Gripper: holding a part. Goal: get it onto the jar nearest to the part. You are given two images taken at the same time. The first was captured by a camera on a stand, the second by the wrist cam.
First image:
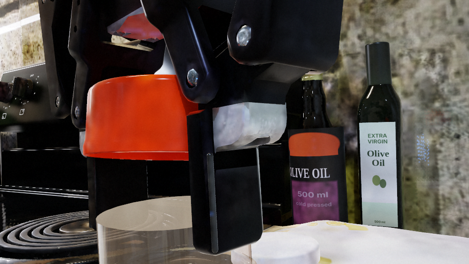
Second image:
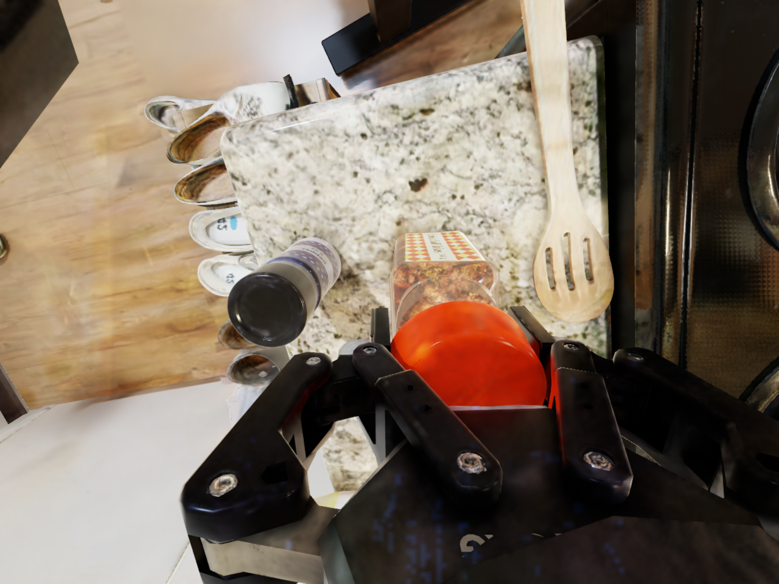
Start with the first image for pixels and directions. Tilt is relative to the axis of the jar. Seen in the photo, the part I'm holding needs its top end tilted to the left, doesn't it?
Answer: Yes

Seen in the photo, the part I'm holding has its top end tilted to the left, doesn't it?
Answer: No

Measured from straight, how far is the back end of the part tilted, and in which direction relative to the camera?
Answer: 7°, away from the camera

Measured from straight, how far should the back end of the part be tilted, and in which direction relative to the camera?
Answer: 7°, toward the camera
